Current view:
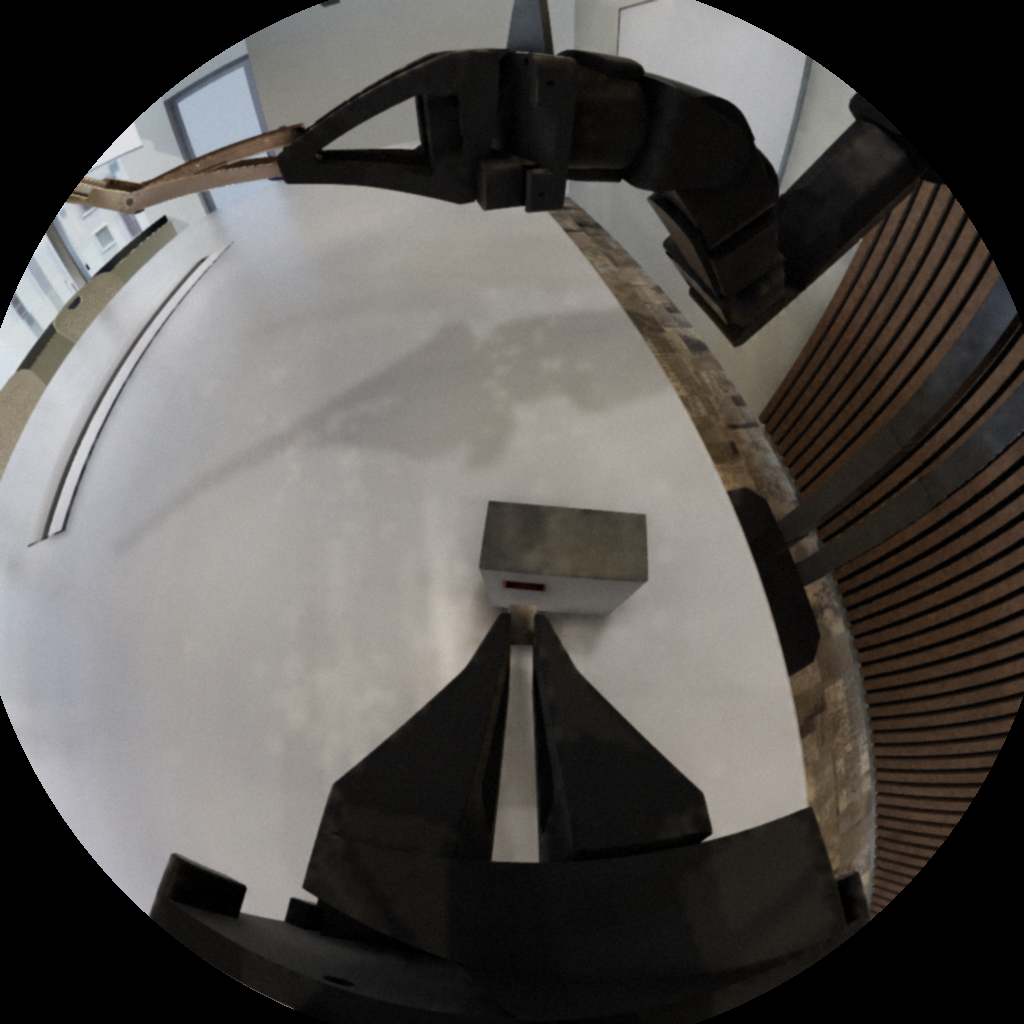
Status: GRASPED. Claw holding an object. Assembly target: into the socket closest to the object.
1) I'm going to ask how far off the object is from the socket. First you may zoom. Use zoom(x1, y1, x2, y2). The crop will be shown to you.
zoom(480, 560, 590, 670)
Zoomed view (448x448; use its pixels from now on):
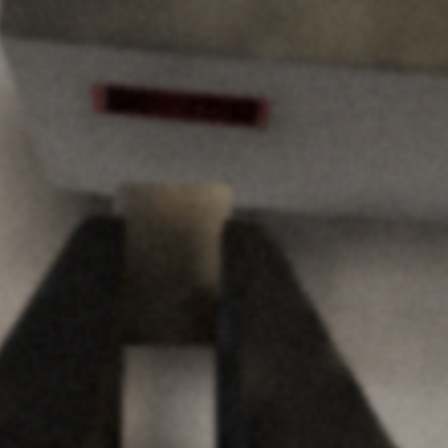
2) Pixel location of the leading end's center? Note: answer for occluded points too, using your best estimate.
(174, 181)
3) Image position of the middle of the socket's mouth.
(180, 106)
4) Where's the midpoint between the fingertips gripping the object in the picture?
(172, 276)
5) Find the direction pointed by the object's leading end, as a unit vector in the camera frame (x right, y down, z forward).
[0.02, -0.98, 0.18]
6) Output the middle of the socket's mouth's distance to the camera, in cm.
11.6 cm
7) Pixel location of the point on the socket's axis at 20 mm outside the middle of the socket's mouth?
(153, 368)
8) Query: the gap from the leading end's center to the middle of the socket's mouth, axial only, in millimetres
5.3 mm
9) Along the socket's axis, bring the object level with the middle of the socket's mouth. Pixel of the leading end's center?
(181, 115)
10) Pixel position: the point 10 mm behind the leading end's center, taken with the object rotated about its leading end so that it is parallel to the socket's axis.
(160, 310)
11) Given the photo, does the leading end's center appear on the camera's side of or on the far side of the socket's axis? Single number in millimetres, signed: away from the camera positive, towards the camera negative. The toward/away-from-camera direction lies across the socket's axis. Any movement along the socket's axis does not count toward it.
2.6
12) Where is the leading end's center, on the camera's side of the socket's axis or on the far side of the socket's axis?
far side
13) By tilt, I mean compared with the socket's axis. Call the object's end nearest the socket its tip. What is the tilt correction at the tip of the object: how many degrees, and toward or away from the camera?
16° away from the camera
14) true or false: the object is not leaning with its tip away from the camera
true
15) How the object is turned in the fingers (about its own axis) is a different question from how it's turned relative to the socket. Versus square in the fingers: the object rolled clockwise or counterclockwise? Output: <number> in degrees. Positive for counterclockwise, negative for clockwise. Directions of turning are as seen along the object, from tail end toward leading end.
0
